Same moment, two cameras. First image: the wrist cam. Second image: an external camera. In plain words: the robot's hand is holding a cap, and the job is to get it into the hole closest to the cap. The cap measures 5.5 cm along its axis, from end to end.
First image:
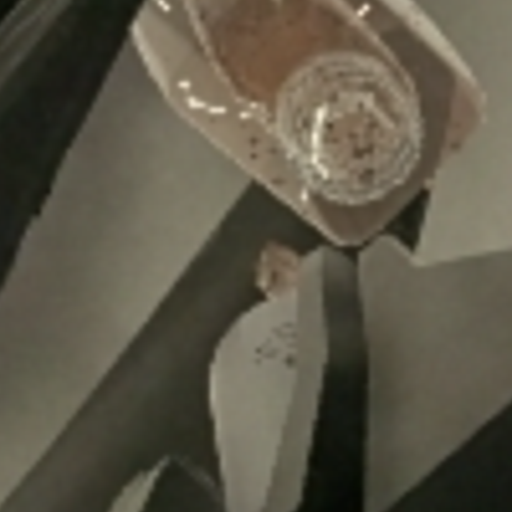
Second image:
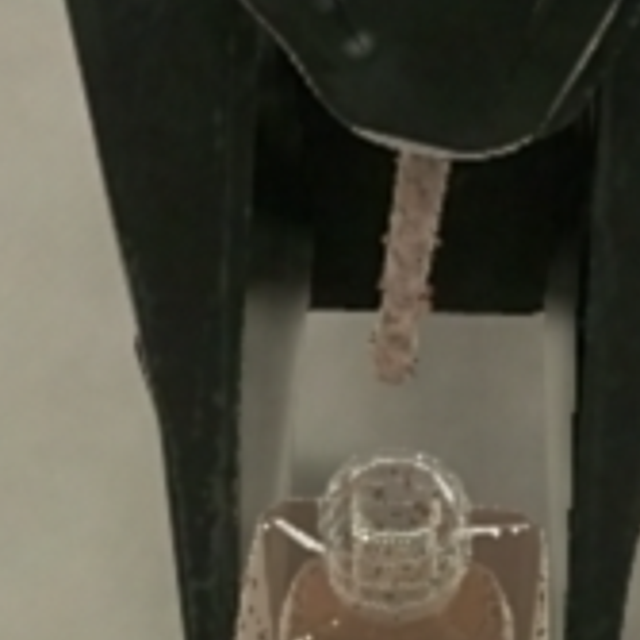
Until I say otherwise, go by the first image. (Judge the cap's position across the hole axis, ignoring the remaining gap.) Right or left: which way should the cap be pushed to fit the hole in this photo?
It should be pushed to the right.
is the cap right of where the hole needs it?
no
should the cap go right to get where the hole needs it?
yes
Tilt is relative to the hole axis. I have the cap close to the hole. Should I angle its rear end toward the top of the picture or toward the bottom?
Bottom
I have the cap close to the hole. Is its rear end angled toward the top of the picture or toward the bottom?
Top
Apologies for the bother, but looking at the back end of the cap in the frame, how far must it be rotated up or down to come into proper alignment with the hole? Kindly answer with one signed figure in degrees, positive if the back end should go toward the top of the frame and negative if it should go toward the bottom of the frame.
-2.8°
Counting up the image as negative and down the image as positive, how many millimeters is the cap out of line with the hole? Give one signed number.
+9.2 mm
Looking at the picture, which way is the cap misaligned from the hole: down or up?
Down
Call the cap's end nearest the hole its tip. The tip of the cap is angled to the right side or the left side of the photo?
It is angled to the right side.
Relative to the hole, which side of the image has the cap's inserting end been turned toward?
Right
